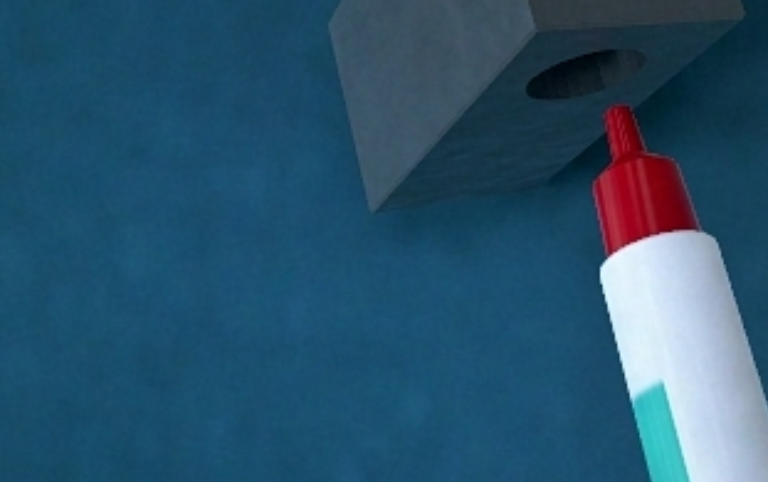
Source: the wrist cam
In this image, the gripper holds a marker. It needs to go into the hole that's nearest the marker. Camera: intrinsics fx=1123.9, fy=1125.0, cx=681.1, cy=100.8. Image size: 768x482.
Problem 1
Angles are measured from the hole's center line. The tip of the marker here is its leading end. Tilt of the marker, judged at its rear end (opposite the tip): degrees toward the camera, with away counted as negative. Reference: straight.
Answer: 11.9°

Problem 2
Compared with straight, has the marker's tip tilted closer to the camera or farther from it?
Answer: Farther from the camera.

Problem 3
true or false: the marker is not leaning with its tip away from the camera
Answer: false

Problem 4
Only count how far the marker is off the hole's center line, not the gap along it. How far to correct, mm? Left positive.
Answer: 2.9 mm
